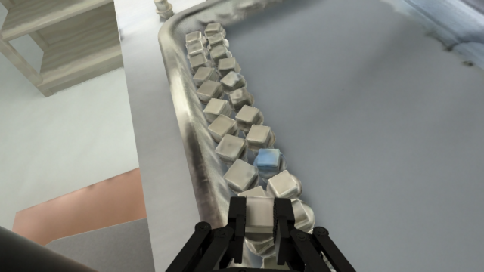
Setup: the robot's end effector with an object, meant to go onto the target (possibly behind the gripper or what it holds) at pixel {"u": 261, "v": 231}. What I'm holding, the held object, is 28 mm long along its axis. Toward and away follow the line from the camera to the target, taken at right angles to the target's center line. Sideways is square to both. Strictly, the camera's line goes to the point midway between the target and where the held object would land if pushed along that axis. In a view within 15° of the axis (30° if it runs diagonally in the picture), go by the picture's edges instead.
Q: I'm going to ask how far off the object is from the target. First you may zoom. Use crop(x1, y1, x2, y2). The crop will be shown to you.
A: crop(220, 152, 340, 272)
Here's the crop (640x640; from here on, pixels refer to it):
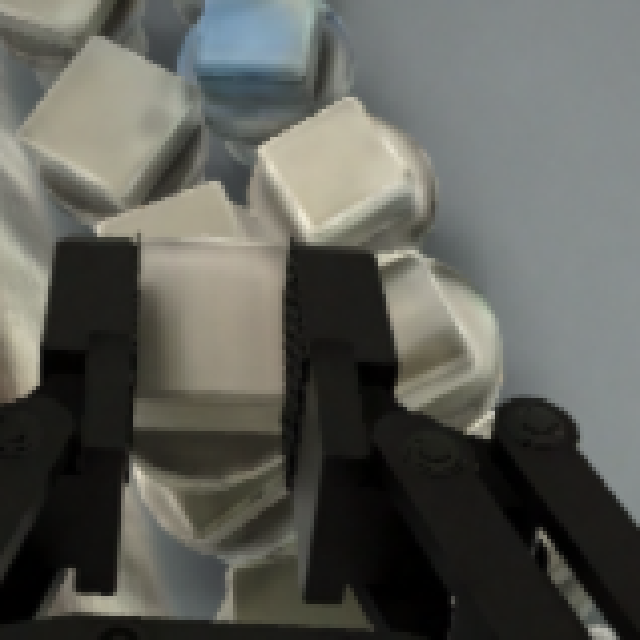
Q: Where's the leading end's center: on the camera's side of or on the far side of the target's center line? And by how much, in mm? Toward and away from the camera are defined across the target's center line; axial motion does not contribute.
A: Camera's side, 3.9 mm
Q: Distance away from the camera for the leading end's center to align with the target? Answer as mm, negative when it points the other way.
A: 3.9
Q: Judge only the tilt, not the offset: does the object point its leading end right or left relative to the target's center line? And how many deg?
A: Left, 11°
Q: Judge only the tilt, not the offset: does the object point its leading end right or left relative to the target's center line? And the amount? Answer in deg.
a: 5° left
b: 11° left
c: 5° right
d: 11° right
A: b
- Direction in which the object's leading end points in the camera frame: [-0.01, 0.60, 0.80]
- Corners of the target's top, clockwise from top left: (106, 406), (240, 312), (336, 441), (195, 543)
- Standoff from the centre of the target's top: 15.1 mm
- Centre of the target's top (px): (218, 423)
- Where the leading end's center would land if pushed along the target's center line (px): (217, 457)
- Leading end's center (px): (196, 411)
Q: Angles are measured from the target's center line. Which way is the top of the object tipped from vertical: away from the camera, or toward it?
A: toward
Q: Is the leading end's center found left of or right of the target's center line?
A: Left
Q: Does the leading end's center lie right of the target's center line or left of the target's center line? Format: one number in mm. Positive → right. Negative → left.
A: -1.9
